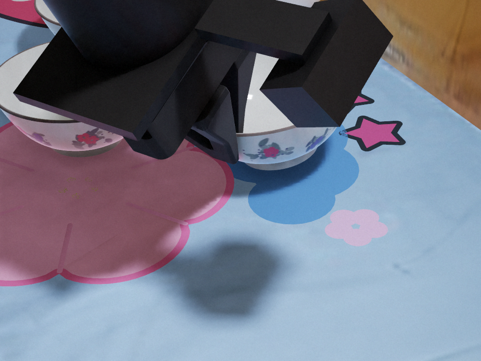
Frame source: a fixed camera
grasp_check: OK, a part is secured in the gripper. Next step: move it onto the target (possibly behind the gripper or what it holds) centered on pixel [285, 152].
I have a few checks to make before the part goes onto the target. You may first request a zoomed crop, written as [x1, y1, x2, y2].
[120, 80, 400, 360]
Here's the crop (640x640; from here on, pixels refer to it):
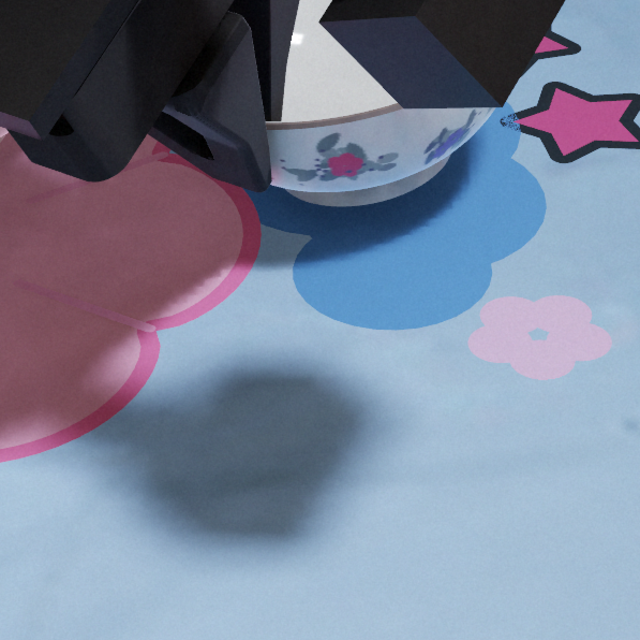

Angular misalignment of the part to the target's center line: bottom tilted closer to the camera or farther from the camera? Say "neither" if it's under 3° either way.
neither

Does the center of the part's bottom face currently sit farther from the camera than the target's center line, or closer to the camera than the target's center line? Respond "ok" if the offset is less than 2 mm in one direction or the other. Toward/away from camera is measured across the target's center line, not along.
closer

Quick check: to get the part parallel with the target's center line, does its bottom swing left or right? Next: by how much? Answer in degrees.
left, 9°

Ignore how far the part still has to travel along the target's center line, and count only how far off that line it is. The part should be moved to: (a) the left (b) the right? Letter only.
b
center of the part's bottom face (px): (364, 156)
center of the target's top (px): (377, 164)
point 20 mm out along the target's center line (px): (376, 88)
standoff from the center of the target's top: 6.1 mm
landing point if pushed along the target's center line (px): (364, 179)
